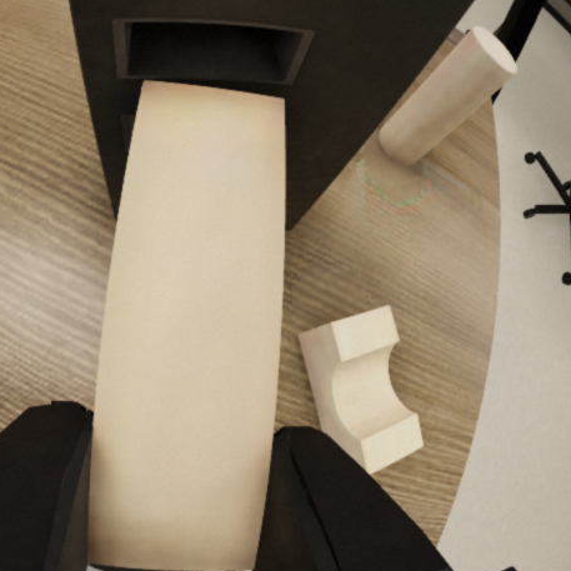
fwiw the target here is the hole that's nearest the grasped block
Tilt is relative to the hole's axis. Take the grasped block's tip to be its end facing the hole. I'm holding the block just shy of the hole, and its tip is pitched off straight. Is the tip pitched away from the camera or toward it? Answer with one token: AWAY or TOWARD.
TOWARD
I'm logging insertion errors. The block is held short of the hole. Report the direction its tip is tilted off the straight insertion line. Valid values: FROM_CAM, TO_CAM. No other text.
TO_CAM
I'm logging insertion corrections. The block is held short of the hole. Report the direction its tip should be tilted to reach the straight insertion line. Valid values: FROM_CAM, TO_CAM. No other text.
FROM_CAM
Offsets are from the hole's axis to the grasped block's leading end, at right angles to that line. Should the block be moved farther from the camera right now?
No
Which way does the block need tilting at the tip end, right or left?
Left
